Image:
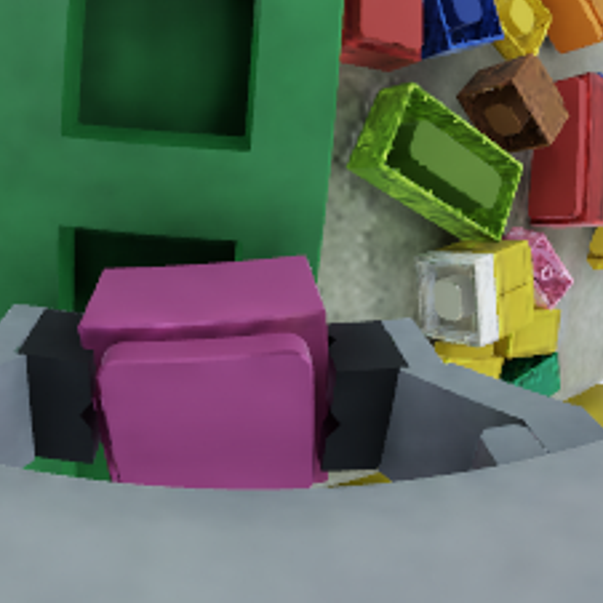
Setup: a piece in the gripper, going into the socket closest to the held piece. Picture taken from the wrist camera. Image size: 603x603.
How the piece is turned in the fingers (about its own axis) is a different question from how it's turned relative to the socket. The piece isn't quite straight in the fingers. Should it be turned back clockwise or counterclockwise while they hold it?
It should be turned back clockwise, 7 degrees.

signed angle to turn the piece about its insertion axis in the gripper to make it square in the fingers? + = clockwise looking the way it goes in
+7°

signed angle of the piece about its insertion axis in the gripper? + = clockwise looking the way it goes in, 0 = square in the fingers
-7°

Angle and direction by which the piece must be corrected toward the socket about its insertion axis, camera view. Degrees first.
9° clockwise

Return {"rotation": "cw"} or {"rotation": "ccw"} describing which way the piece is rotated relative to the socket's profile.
{"rotation": "ccw"}

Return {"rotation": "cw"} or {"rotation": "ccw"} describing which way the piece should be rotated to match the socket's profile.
{"rotation": "cw"}

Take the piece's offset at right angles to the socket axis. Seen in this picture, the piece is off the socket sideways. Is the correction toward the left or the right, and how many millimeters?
Toward the left, 11.9 mm

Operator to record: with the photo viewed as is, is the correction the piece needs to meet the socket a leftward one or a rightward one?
Leftward
